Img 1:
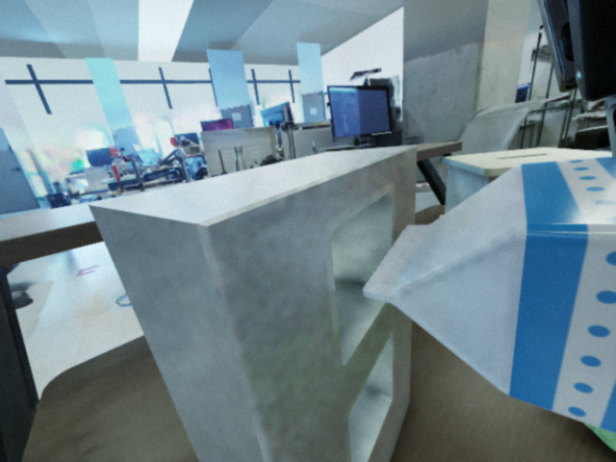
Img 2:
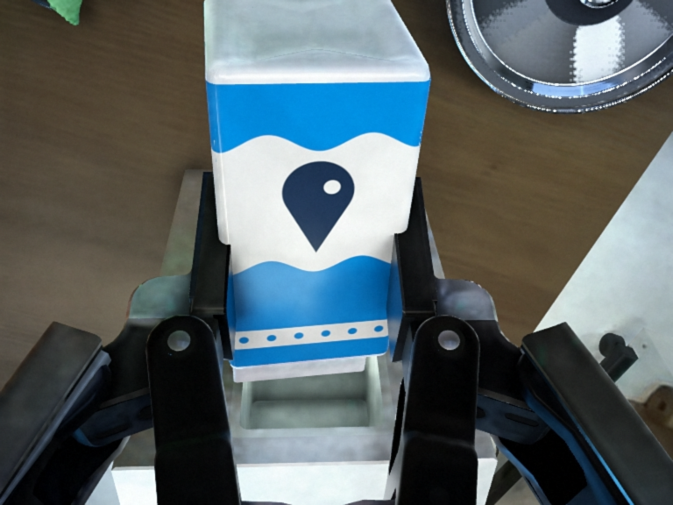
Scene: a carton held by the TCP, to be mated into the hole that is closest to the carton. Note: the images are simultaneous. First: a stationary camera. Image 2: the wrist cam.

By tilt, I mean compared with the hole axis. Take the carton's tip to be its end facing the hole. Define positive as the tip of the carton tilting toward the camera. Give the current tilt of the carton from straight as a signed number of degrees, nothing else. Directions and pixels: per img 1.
-3

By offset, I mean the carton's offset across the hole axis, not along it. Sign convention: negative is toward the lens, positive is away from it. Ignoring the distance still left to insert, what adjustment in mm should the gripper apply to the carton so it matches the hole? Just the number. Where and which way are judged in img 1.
-0.9

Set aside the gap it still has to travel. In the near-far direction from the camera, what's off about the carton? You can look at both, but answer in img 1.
It's too far from the camera.

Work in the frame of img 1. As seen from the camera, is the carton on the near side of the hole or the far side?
far

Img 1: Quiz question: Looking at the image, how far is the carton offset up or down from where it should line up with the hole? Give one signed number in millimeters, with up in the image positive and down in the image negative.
+5.7 mm

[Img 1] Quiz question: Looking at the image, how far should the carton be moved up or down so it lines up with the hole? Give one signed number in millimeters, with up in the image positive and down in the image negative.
-5.7 mm

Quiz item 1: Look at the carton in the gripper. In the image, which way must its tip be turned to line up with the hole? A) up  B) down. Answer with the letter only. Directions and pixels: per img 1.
A

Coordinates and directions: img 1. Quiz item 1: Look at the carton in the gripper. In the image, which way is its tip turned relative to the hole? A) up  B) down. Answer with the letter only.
B

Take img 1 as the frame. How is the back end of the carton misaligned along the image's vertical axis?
Tilted up

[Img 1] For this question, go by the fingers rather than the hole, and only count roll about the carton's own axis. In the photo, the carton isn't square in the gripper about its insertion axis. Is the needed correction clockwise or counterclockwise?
Clockwise

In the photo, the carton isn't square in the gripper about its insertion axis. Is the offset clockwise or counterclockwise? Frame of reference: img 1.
Counterclockwise

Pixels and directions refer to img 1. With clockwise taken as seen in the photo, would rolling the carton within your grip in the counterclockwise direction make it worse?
Yes

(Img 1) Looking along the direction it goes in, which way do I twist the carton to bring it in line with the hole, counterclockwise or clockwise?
Twist it 6° clockwise.

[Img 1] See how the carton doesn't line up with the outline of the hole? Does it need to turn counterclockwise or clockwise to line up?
clockwise
